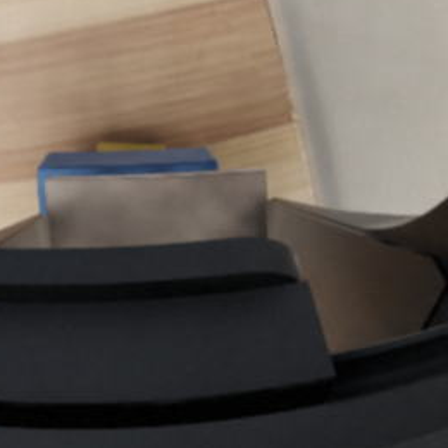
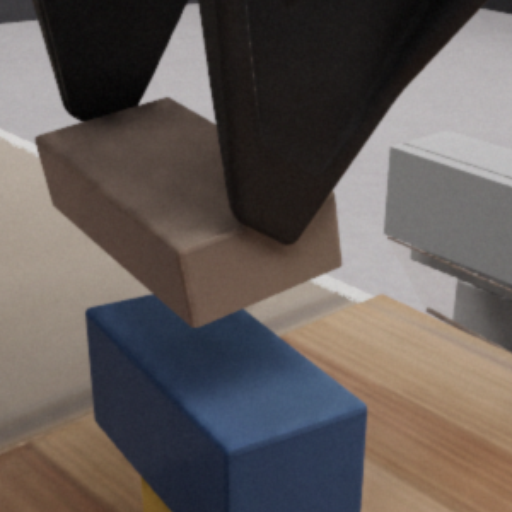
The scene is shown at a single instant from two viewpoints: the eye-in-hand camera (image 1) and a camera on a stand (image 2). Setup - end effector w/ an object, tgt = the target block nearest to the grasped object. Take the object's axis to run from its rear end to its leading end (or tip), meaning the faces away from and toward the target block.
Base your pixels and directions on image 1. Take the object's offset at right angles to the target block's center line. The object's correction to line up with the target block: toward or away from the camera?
Away
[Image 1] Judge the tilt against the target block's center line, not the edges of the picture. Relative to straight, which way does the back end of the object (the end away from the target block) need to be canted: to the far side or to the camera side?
Far side
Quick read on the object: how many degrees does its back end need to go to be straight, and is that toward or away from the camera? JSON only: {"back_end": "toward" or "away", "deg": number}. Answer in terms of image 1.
{"back_end": "away", "deg": 10}
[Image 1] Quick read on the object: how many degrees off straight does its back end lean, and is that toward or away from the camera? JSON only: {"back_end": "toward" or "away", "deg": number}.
{"back_end": "toward", "deg": 10}
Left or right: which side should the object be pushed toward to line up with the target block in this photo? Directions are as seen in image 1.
left
